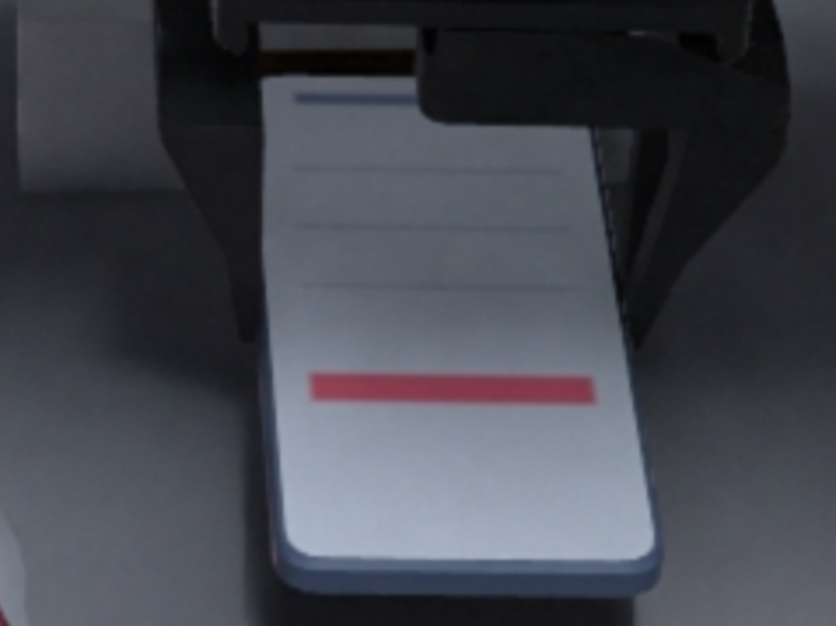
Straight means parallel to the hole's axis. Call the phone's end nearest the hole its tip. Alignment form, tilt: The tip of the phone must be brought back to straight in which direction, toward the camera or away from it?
The tip must be brought back 2° away from the camera.
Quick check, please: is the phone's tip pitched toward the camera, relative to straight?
Yes
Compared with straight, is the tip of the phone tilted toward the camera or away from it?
The tip is tilted 2° toward the camera.
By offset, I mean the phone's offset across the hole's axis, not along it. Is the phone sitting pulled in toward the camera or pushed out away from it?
Pushed out away from the camera, 2 mm.
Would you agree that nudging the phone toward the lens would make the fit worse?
No
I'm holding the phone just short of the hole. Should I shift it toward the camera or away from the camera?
I should shift it toward the camera.
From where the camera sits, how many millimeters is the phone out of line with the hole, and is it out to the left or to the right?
2 mm, to the right
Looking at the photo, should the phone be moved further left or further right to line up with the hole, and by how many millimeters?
Further left, 2 mm
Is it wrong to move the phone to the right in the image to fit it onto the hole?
Yes
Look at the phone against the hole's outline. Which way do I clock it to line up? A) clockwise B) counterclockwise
B
